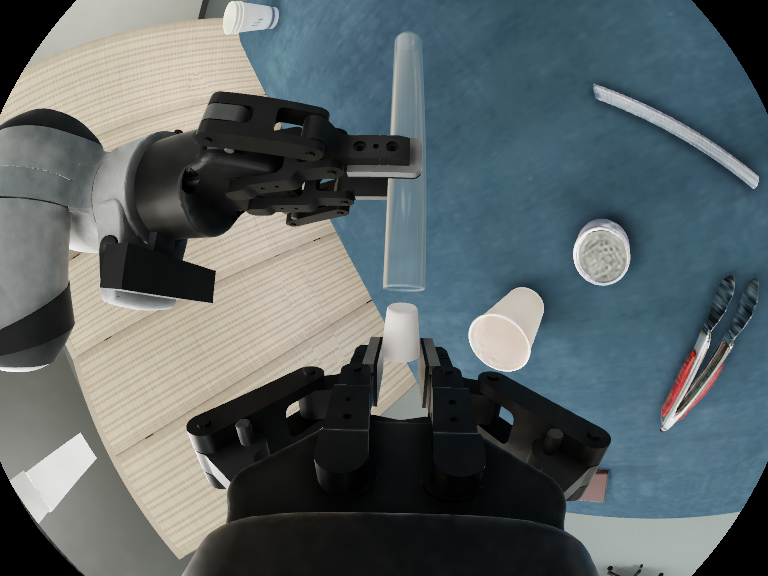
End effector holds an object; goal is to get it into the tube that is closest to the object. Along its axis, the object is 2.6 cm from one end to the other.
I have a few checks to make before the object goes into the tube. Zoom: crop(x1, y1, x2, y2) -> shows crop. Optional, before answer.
crop(360, 280, 470, 390)
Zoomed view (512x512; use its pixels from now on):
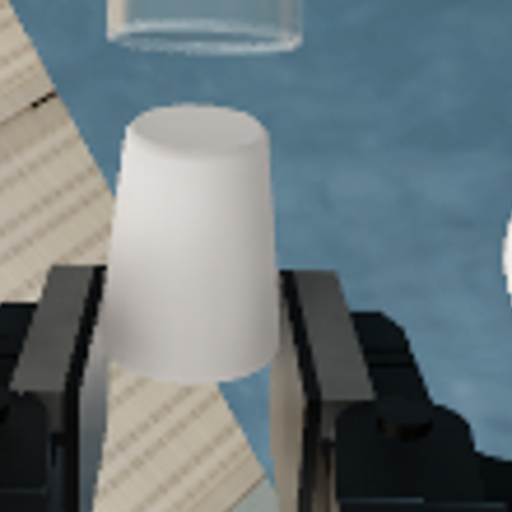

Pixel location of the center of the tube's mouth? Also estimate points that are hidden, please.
x=204, y=43

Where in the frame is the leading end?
x=197, y=126

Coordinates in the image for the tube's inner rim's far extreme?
x=203, y=52

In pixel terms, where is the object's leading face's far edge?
x=198, y=103

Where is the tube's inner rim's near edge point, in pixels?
x=205, y=31

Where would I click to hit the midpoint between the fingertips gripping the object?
x=190, y=367

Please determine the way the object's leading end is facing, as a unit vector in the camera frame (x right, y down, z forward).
[0.01, -0.96, -0.28]

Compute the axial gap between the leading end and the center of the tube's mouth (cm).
0.9 cm

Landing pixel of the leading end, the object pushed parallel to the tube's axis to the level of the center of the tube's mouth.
x=200, y=44

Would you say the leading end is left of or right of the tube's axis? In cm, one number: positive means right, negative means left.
0.0

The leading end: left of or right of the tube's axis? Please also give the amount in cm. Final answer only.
0.0 cm

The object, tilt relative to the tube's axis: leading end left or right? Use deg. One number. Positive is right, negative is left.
0

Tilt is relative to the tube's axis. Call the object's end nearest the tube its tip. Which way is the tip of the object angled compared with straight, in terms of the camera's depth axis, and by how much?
Toward the camera, 24°

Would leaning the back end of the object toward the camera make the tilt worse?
No

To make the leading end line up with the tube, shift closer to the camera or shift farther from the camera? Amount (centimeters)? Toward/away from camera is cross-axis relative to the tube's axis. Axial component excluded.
Unclear from this view: somewhere between 1.2 cm closer and 0.5 cm farther. I'd look again from closer, or from another side.
